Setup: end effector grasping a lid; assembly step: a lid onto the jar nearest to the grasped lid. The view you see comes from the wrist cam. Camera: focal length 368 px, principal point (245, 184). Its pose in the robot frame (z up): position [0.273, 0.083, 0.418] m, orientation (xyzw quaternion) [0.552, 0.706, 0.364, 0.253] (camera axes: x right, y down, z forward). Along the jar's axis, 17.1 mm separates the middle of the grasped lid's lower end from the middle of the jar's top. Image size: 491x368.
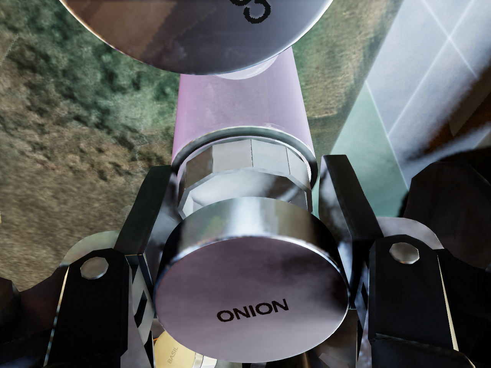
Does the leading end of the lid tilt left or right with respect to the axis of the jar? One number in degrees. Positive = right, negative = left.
1
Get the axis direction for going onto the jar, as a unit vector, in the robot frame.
[0.00, 0.00, -1.00]
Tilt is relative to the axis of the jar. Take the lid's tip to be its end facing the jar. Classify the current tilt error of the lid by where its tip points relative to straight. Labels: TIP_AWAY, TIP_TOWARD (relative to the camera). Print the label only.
TIP_AWAY
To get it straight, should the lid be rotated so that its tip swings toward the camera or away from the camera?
Toward the camera
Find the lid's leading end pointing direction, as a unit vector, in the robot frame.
[0.31, 0.12, -0.94]
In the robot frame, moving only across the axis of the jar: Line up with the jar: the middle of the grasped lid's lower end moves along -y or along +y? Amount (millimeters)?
-y, 0.3 mm
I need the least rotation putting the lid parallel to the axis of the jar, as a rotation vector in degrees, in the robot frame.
[-7, 18, 0]
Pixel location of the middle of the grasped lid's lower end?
(250, 267)
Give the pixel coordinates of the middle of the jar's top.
(245, 210)
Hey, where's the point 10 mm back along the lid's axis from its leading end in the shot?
(251, 300)
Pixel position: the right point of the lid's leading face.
(338, 263)
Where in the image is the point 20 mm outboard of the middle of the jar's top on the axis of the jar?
(249, 279)
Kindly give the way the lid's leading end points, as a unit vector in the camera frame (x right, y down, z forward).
[-0.01, -0.55, 0.83]
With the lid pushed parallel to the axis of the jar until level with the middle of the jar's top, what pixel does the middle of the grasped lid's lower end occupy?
(247, 209)
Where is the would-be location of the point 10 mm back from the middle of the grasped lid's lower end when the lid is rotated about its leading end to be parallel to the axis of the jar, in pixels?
(252, 307)
